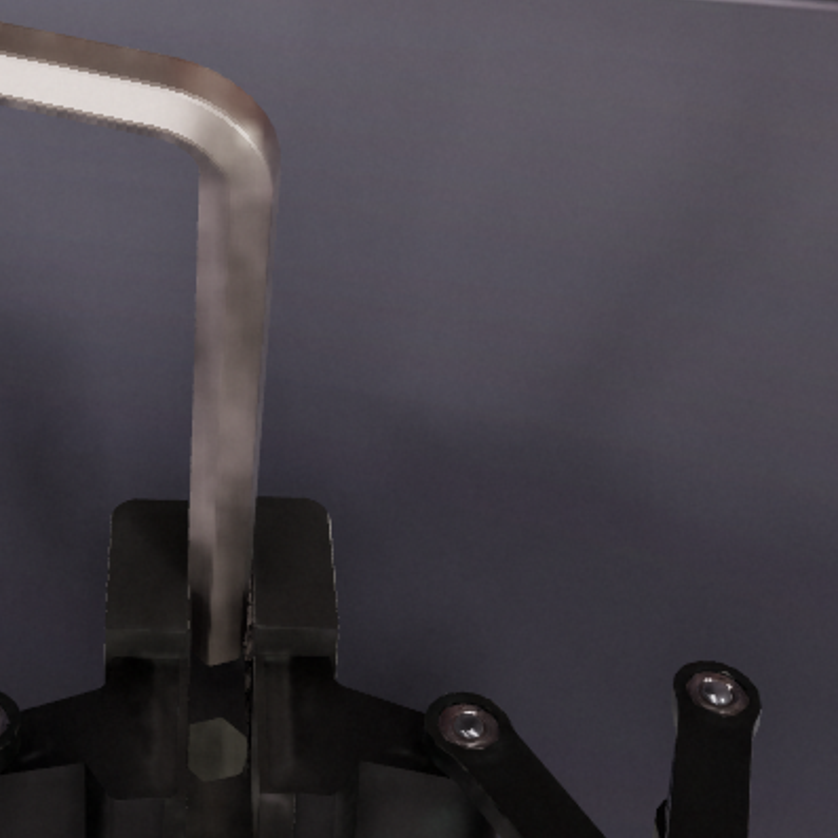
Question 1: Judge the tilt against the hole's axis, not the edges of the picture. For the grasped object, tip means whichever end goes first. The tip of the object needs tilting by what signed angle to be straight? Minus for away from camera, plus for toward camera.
+14°

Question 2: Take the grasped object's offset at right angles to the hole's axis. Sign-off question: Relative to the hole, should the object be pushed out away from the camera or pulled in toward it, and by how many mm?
In toward the camera, 5.3 mm
